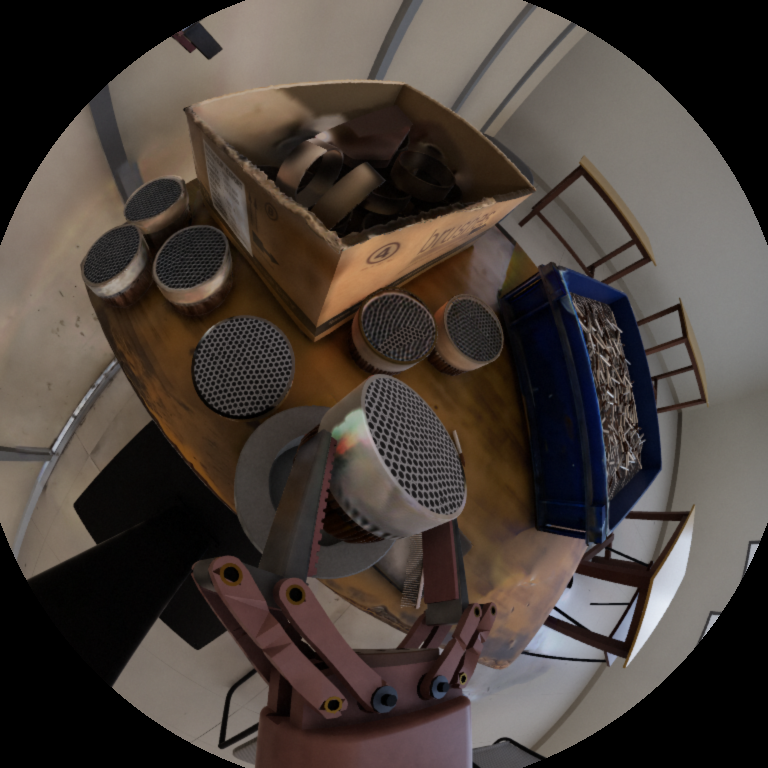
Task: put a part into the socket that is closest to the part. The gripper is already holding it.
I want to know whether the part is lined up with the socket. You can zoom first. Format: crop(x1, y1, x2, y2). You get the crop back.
crop(190, 340, 480, 630)
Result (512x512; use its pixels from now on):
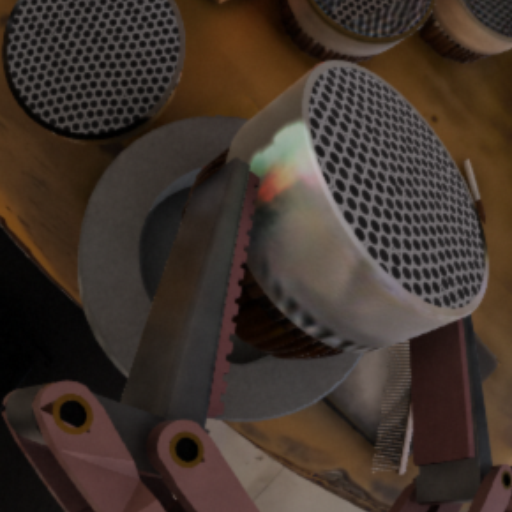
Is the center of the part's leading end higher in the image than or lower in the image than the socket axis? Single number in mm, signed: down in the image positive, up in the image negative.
4.0
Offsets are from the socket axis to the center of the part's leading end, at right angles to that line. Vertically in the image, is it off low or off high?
Low
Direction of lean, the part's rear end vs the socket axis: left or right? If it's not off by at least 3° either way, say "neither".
Right
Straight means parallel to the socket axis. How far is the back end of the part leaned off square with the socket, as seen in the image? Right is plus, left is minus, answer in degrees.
18°
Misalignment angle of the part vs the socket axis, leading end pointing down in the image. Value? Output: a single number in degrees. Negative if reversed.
12
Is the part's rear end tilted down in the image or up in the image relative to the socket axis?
Up
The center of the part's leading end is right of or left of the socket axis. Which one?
Right
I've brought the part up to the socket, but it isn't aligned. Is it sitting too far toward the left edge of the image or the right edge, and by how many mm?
The right edge, 1.8 mm
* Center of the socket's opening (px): [244, 259]
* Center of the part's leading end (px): [275, 254]
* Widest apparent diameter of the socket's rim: 209 px
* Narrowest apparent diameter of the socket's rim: 188 px
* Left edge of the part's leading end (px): [179, 216]
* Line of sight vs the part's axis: 48°
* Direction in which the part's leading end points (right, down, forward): [-0.72, 0.56, 0.41]
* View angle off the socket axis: 23°
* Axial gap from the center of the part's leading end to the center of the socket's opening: 28.4 mm
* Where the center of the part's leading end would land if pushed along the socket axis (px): [248, 270]
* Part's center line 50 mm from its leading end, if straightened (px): [350, 209]
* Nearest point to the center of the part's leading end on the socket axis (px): [271, 242]
